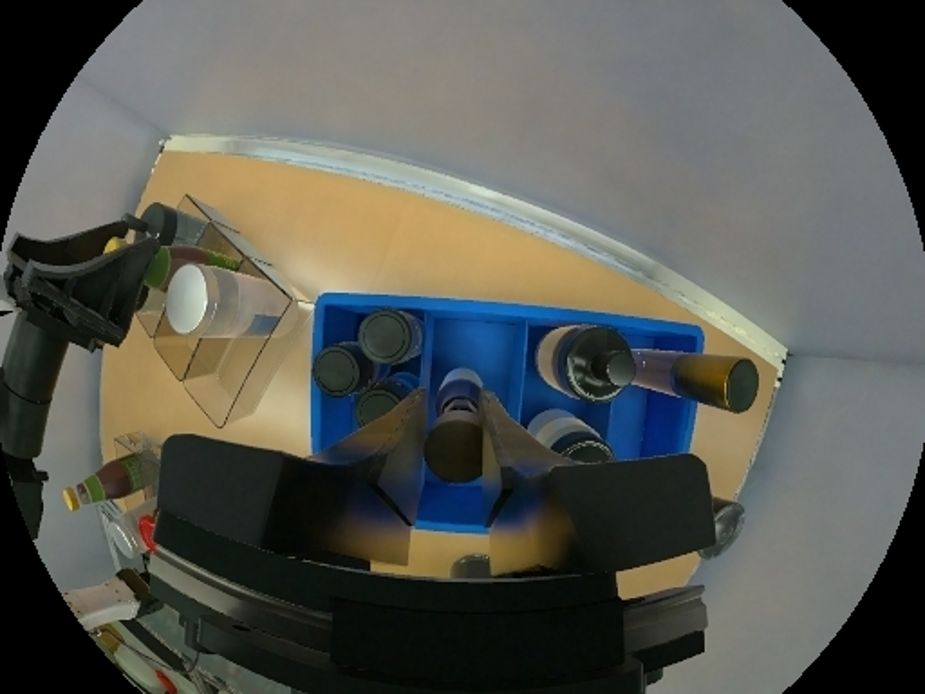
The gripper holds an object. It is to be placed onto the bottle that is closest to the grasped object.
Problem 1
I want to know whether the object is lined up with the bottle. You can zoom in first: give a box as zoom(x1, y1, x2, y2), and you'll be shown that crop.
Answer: zoom(390, 360, 580, 550)
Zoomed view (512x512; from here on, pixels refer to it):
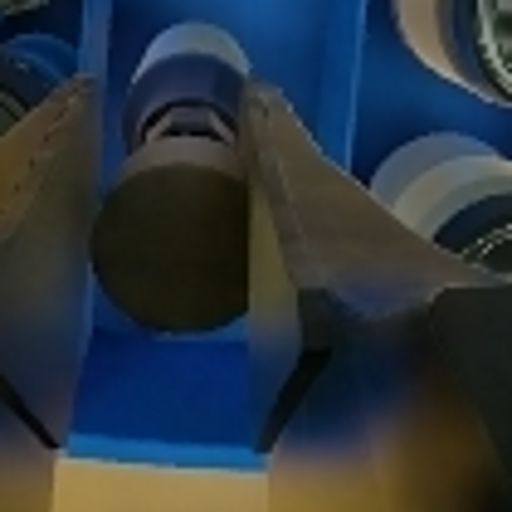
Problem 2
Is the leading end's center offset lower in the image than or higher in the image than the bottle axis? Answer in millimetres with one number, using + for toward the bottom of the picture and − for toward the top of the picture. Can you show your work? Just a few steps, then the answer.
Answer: Leading end at (186, 214), bottle at (189, 169)
Gap along the axis ≈ 41.7 mm
Pushed straight on, it lands at (189, 153)
Its miss has a component of 15.3 px toward the top of the picture
Scale that way ≈ 4.58 px/mm
Offset = 15.3 / 4.58 = 3.3 mm
=> -3.3
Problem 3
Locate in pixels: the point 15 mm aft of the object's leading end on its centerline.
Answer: (183, 245)
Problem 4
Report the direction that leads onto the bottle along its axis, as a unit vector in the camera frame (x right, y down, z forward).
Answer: [0.01, -0.03, 1.00]
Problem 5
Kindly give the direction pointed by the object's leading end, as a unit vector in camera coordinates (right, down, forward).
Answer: [0.02, -0.03, 1.00]
